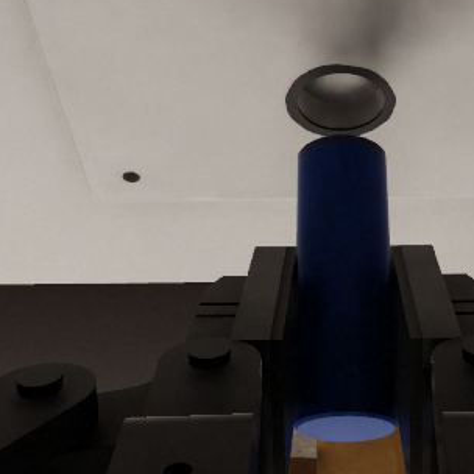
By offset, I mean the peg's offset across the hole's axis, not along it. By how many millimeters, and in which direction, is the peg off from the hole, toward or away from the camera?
3.1 mm toward the camera
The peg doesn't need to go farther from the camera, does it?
Yes, it does.
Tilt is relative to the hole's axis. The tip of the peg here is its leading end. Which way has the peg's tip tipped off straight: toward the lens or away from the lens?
Toward the lens, by 8°.
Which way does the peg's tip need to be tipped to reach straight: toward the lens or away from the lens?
Away from the lens, by 8°.
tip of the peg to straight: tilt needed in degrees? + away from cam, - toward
+8°
